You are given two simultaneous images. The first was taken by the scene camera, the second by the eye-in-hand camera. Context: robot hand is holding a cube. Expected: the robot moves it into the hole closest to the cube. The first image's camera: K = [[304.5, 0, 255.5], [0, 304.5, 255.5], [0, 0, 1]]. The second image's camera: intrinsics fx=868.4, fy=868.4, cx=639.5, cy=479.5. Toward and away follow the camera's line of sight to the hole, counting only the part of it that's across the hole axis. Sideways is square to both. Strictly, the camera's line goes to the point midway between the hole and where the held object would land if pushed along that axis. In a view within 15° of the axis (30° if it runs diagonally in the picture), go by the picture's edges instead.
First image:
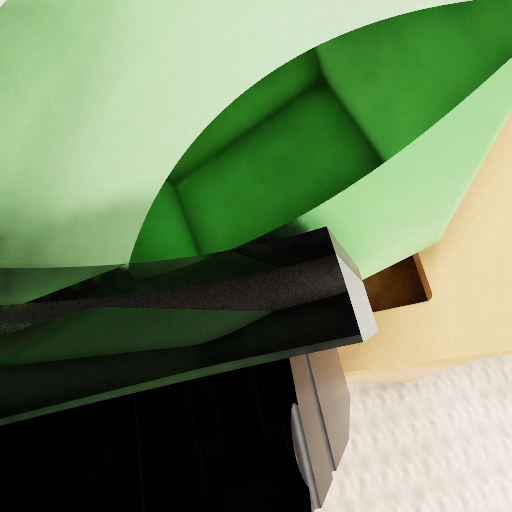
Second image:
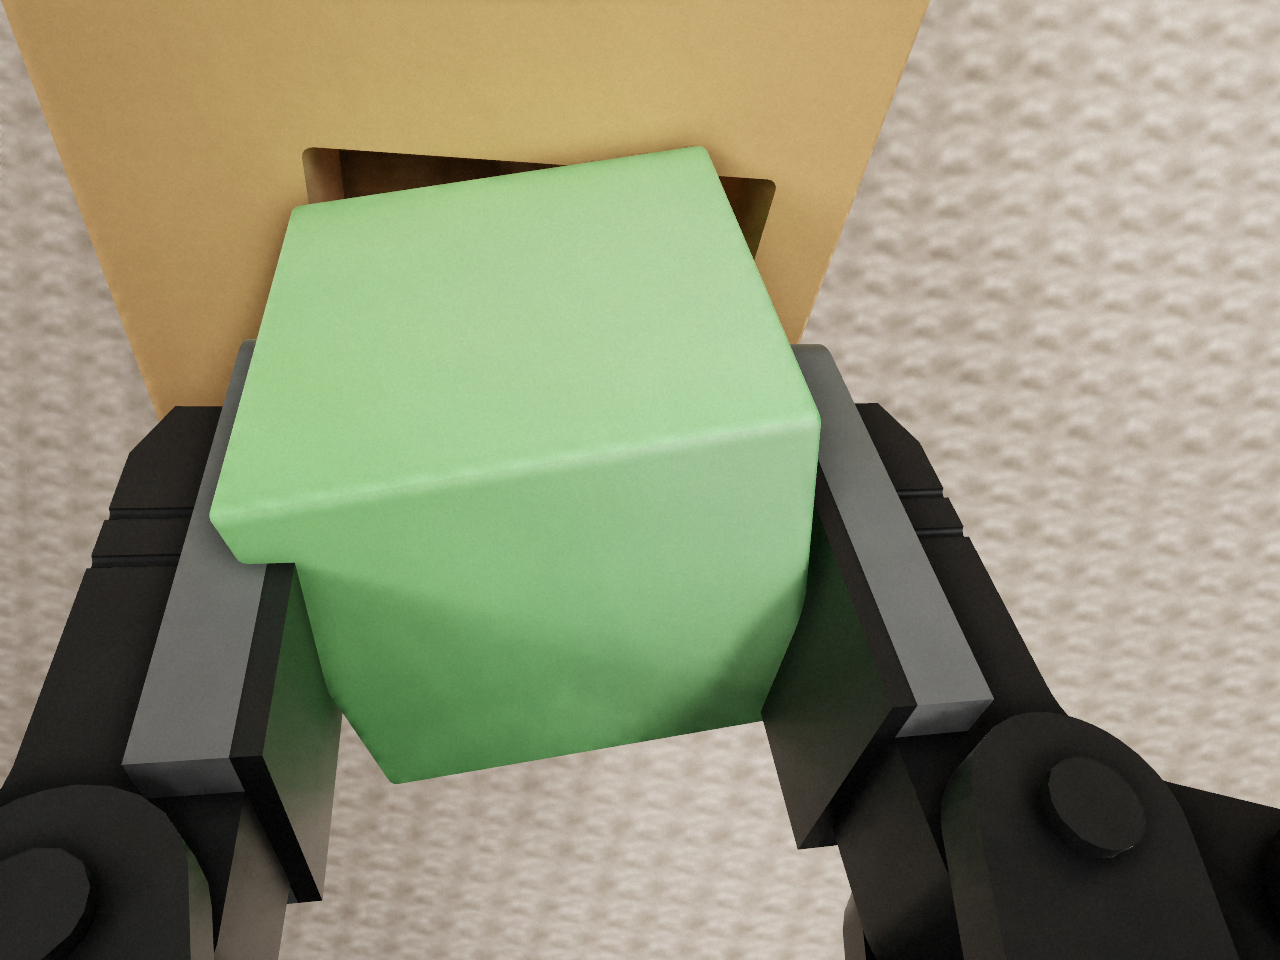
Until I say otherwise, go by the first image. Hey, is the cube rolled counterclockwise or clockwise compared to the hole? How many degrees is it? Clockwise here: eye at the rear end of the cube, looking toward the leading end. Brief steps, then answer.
Across its leading end, its midline runs from (199, 255) to (375, 148)
Matched to the hole, that would run from (195, 236) to (385, 169)
So it's rolled about 13° counterclockwise
Answer: Counterclockwise, 13 degrees
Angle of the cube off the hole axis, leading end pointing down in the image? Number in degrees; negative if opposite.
+4
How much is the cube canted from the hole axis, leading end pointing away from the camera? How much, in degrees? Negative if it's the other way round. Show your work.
Leading end at (279, 206)
30 mm back along its center line: (169, 89)
If it were straight, that would be at (150, 103)
The difference has a component of 8.3 px closer to the camera
At about 6.75 px/mm, that's 8.3 / 6.75 = 1.2 mm
Its rear end leans asin(1.2 / 30) = 2° that way, so its leading end points farther from the camera
Answer: +2
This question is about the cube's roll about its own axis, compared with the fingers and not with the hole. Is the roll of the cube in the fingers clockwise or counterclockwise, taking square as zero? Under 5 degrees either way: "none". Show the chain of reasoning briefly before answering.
Across its leading end, its midline runs from (199, 255) to (375, 148)
Square in the fingers, that would run from (195, 238) to (384, 167)
So it's rolled about 12° counterclockwise
Answer: Counterclockwise
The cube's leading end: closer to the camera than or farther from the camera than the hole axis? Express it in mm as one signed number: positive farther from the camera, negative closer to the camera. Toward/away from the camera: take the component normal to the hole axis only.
-1.0
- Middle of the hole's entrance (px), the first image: (273, 215)
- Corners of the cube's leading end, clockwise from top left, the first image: (173, 184), (323, 77), (441, 241), (232, 345)
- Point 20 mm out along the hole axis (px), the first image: (207, 170)
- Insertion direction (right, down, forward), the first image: [0.46, 0.18, 0.87]
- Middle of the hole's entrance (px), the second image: (537, 345)
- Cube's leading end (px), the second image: (535, 340)
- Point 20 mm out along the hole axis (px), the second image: (550, 494)
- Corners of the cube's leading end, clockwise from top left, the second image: (289, 203), (706, 140), (715, 439), (407, 489)
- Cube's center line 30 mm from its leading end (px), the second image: (558, 574)
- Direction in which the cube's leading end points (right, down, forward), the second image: [-0.14, -0.71, 0.69]
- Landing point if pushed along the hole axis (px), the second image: (534, 328)
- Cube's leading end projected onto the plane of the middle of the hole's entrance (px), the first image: (283, 209)
